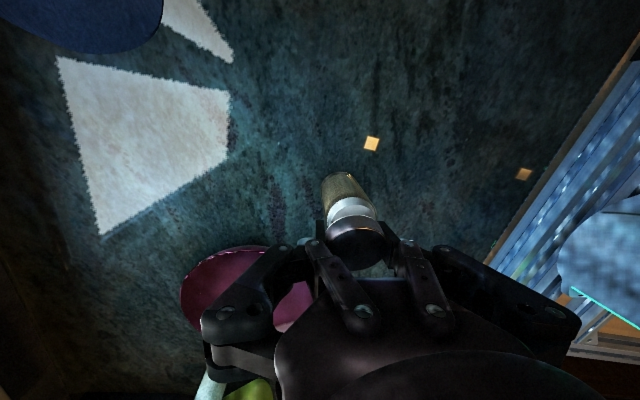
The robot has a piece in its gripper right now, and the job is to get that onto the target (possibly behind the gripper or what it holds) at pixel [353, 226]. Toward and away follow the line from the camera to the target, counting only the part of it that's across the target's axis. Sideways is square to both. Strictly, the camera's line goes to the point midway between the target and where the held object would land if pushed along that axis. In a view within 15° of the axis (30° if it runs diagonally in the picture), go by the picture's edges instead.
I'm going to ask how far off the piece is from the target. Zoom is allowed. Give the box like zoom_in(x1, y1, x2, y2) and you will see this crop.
zoom_in(290, 190, 390, 290)
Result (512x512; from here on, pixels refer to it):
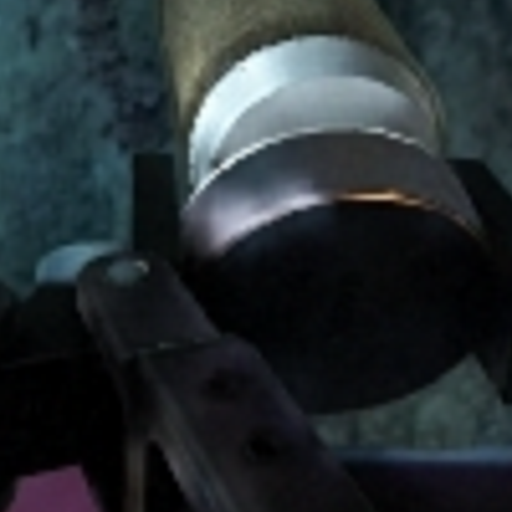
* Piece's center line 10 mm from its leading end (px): (334, 294)
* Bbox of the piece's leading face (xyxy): [171, 123, 469, 346]
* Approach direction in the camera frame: [-0.05, -0.40, 0.91]
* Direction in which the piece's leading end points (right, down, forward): [-0.06, -0.55, 0.83]
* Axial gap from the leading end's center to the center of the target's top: 8.5 mm
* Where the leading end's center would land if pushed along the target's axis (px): (309, 212)

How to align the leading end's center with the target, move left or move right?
Right

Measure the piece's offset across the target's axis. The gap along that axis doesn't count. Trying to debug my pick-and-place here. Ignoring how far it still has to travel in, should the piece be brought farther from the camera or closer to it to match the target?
Closer

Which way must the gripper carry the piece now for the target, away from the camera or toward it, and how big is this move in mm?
Toward the camera, 3.7 mm.

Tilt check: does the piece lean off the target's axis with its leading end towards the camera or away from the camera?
Towards

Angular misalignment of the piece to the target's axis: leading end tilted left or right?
Right

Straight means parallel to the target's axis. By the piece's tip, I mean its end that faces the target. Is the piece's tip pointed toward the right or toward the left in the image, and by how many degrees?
Toward the right, 3°

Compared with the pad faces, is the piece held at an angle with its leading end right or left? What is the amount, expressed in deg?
Left, 3°
